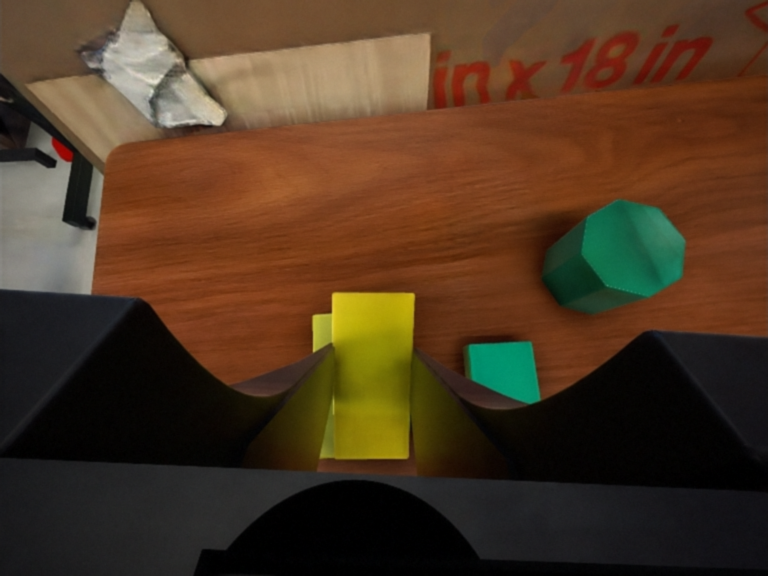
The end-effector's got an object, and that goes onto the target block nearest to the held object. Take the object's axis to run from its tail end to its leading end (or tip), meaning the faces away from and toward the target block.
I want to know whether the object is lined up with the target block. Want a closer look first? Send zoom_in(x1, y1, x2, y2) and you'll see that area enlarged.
zoom_in(240, 230, 500, 490)
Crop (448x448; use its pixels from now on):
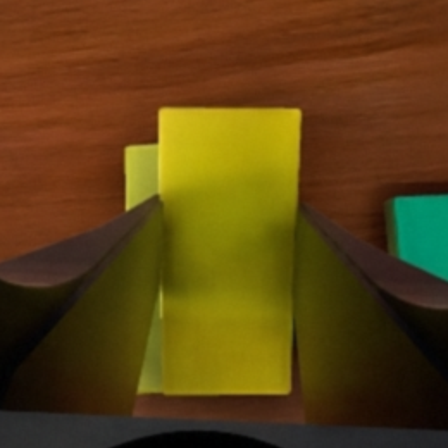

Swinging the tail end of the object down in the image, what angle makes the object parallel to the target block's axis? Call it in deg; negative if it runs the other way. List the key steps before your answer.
Leading end at (228, 256)
20 mm back along its center line: (229, 256)
If it were straight, that would be at (222, 257)
The difference has a component of 0.8 px up in the image
At about 5.02 px/mm, that's 0.8 / 5.02 = 0.2 mm
Its tail end leans asin(0.2 / 20) = 1° that way, so its leading end points down in the image
Final answer: +1

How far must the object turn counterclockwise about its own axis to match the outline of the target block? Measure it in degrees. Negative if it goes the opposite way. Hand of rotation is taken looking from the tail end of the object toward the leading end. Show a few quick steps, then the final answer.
Across its leading end, its midline runs from (228, 393) to (229, 132)
Matched to the target block, that would run from (235, 393) to (222, 132)
So it's rolled about 3° clockwise
Final answer: +3

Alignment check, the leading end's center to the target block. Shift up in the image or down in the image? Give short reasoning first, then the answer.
Leading end at (228, 256), target block at (183, 260)
Gap along the axis ≈ 7.3 mm
Pushed straight on, it lands at (230, 255)
Its miss has a component of 4.8 px up in the image
Scale that way ≈ 4.13 px/mm
Offset = 4.8 / 4.13 = 1.2 mm
Final answer: down

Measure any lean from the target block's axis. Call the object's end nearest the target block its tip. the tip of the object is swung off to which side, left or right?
left
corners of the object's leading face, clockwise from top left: (170, 131), (288, 132), (292, 392), (162, 394)
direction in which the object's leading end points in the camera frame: [-0.04, 0.25, 0.97]
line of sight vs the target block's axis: 8°
